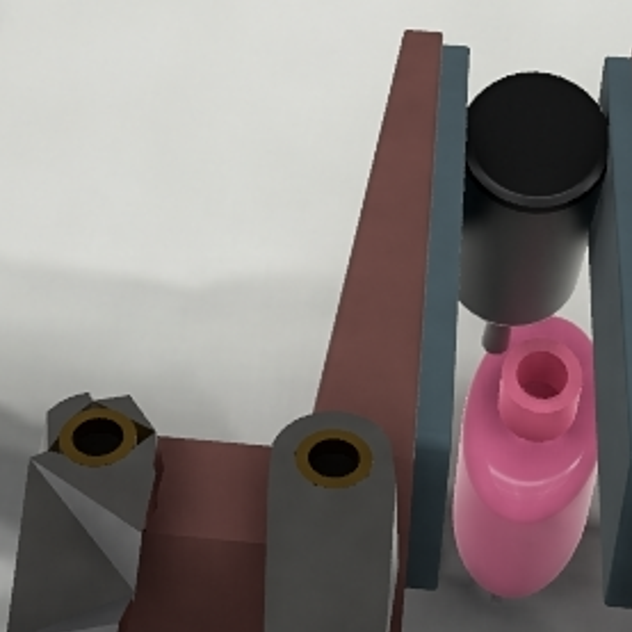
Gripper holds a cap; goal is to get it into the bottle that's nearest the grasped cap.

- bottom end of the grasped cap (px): (495, 341)
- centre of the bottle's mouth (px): (542, 374)
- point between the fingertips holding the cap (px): (529, 130)
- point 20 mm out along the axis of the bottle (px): (552, 312)

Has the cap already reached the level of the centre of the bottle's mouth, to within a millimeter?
yes
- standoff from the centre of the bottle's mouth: 1 mm
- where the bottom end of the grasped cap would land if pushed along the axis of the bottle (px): (495, 344)
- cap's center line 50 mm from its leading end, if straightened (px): (514, 161)

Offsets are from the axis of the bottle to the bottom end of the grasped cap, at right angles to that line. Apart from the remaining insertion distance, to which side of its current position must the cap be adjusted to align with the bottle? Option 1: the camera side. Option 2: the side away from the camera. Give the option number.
1

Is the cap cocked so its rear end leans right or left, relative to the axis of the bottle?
right

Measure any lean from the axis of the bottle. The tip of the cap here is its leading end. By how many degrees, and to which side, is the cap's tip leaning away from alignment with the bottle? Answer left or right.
1.7 degrees, left

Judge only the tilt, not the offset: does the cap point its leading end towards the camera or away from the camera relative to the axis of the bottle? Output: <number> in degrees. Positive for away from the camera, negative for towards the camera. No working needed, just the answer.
+7.4

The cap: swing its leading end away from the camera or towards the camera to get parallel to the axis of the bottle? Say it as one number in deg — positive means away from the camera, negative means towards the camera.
-7.4
